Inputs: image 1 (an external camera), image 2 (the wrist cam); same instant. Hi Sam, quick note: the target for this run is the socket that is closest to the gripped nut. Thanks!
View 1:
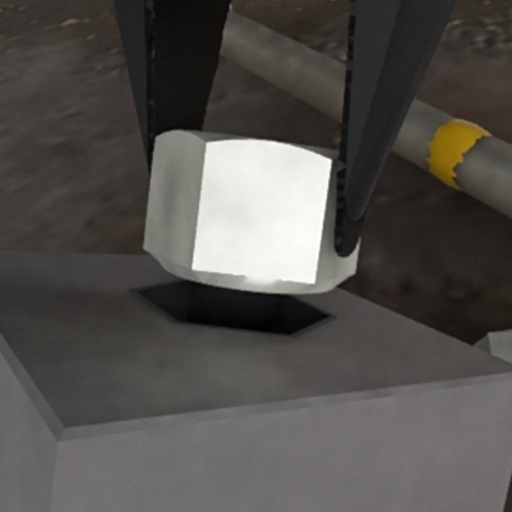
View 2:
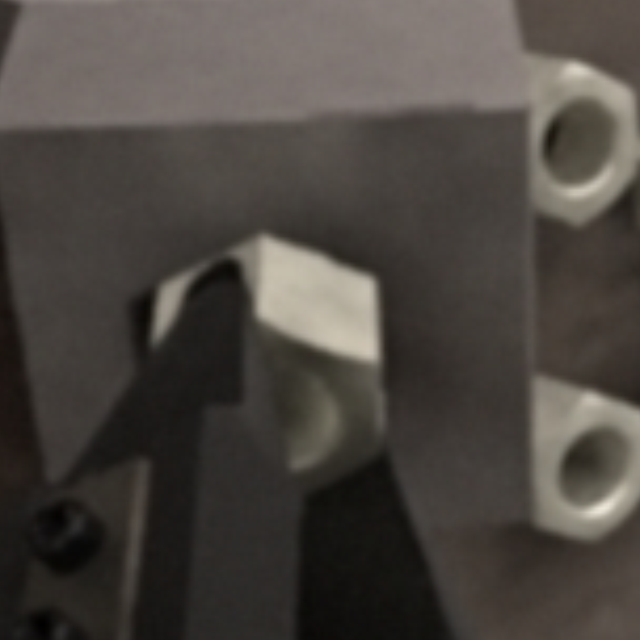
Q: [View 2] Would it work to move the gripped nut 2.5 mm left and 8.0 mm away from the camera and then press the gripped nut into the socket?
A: Not yet. Swing the gripped nut's rear end 3° towards the camera, pivoting on its leading end. Then make that move, and push it straight in.
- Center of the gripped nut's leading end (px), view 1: (249, 274)
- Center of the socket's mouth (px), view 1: (235, 303)
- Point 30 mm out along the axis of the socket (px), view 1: (272, 47)
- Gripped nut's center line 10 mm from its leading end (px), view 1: (261, 181)
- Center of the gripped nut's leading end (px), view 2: (272, 320)
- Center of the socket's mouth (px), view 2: (244, 349)
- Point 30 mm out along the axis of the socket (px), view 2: (229, 557)
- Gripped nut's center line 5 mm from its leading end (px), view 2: (270, 354)
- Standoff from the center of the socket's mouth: 5.5 mm
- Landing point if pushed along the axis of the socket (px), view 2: (274, 286)
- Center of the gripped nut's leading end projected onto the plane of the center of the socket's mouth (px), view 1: (242, 324)
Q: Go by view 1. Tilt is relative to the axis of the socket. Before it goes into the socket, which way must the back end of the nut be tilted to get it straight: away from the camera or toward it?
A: The back end must be tilted 3° toward the camera.
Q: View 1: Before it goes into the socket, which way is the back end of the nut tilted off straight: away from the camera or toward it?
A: The back end is tilted 3° away from the camera.
